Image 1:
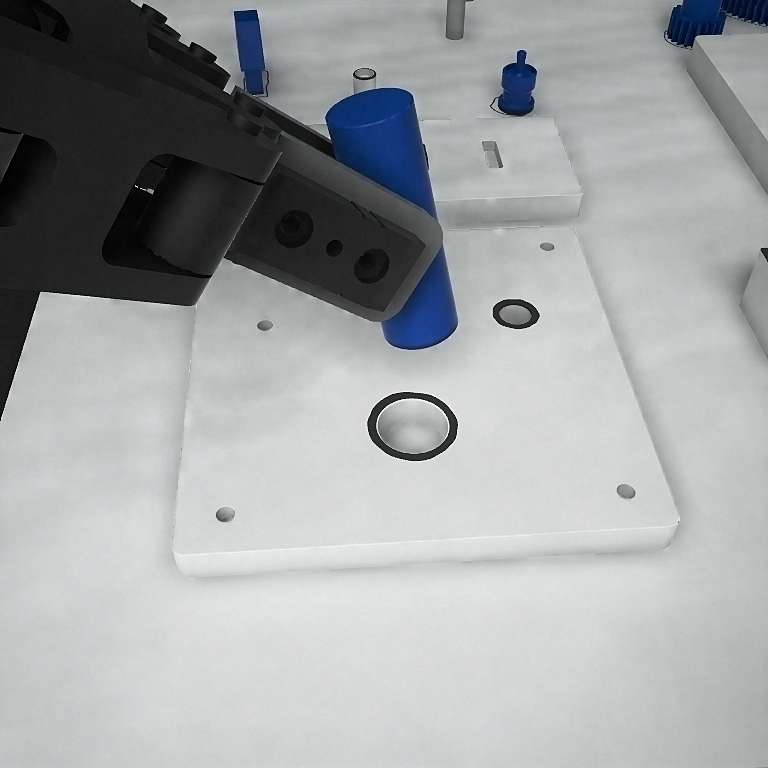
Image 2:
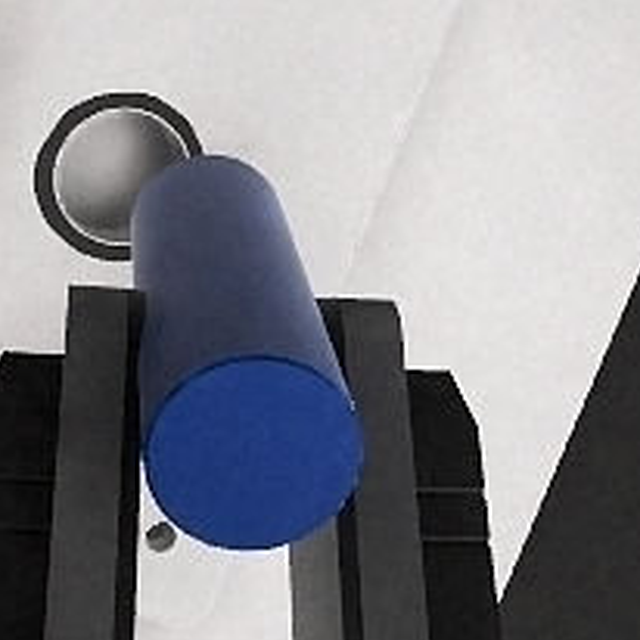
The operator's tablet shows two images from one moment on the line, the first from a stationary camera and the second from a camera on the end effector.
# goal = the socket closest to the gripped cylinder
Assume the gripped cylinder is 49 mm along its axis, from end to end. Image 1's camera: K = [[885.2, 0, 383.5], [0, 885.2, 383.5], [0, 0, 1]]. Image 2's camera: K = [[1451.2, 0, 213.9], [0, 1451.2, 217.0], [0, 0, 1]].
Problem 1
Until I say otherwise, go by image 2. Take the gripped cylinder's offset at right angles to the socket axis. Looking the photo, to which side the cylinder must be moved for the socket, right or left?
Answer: Left
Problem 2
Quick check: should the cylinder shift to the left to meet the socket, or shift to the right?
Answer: It should shift to the left.
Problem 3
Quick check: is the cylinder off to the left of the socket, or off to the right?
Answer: It's off to the right.
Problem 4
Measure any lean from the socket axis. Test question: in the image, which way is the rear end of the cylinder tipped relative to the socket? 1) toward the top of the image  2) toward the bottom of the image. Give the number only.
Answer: 2
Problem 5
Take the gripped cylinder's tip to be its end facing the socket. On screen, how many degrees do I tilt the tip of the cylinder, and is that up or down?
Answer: 8°, down
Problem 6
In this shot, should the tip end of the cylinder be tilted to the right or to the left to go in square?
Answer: It should be tilted to the left.
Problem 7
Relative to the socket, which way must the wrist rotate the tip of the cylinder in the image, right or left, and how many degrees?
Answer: Left, 11 degrees
